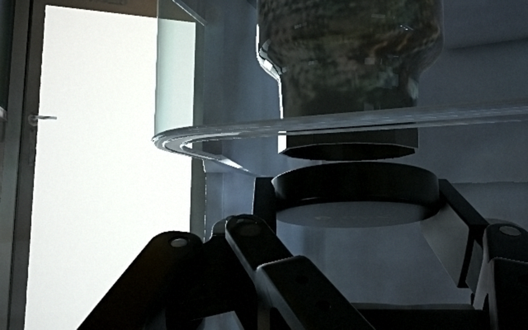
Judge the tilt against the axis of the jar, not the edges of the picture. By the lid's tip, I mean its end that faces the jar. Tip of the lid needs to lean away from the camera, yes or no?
No

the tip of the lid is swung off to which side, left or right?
left

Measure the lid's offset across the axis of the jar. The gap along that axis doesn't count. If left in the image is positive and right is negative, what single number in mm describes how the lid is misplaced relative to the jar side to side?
-1.2 mm

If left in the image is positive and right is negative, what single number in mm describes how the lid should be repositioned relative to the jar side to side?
+1.2 mm

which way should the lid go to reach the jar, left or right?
left
